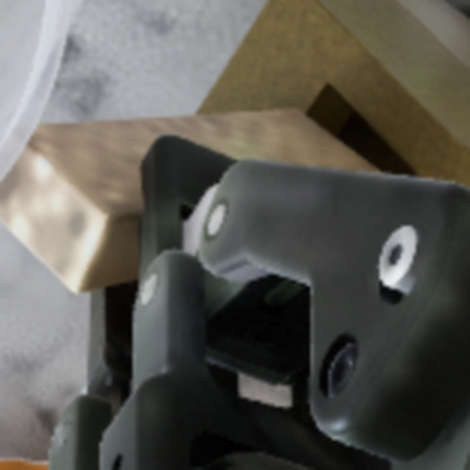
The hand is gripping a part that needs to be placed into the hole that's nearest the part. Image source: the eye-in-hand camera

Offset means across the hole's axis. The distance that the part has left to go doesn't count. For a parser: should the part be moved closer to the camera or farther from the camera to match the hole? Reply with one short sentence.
It should be moved closer to the camera.
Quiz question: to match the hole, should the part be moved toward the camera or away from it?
Toward it
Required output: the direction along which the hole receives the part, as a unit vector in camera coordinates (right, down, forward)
[0.65, -0.06, 0.76]
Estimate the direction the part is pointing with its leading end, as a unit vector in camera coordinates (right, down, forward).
[0.65, -0.06, 0.76]
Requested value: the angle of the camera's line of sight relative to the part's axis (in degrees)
36
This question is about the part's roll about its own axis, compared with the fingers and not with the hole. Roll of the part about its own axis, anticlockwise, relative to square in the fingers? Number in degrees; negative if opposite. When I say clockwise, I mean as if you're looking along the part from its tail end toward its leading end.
8
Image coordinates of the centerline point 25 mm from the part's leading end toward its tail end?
x=245, y=183
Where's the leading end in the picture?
x=327, y=172
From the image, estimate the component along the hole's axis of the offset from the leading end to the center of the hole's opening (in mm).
4.7
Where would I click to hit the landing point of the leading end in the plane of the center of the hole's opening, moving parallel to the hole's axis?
x=340, y=171
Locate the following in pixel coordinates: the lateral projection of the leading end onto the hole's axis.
x=335, y=162
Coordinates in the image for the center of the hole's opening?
x=349, y=161
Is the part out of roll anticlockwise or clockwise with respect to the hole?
anticlockwise
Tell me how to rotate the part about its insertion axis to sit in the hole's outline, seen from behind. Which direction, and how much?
Clockwise, 10 degrees
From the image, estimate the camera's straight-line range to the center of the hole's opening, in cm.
25.3 cm
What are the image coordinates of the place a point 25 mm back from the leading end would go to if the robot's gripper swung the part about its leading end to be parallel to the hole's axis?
x=245, y=183
